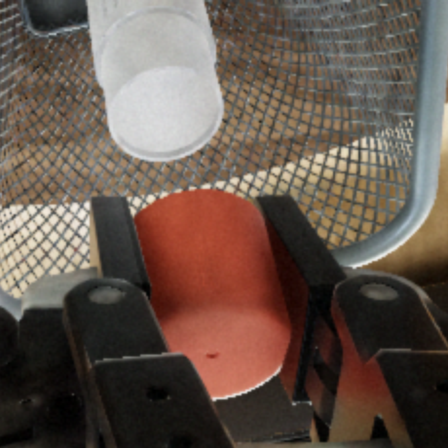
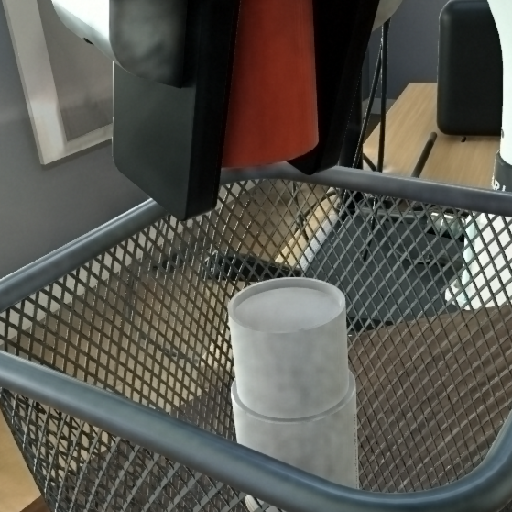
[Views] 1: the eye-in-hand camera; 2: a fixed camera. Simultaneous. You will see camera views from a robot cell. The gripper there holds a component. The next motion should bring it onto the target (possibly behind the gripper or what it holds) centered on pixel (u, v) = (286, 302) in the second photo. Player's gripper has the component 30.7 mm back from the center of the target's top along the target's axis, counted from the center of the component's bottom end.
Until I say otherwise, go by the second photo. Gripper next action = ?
Move the component 5 mm to the right and 3 mm nearer to the camera. Then guide it straight on.
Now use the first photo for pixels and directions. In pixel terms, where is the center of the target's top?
(165, 116)
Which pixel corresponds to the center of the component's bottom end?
(193, 244)
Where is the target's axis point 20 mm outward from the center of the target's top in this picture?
(178, 181)
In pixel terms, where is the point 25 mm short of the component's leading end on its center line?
(212, 350)
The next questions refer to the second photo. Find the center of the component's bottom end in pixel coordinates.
(243, 145)
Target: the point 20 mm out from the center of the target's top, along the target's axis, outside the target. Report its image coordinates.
(278, 206)
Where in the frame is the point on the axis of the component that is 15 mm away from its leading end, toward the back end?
(236, 58)
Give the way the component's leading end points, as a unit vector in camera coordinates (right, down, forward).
[0.07, 0.88, 0.47]
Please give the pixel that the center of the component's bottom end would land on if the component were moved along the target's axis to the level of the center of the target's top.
(258, 297)
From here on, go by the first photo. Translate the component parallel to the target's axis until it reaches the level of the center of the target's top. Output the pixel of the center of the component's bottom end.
(172, 139)
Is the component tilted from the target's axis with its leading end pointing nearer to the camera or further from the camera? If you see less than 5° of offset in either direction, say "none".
none
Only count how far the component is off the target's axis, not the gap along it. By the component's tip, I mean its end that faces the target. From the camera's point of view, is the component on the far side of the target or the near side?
The far side
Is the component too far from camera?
Yes
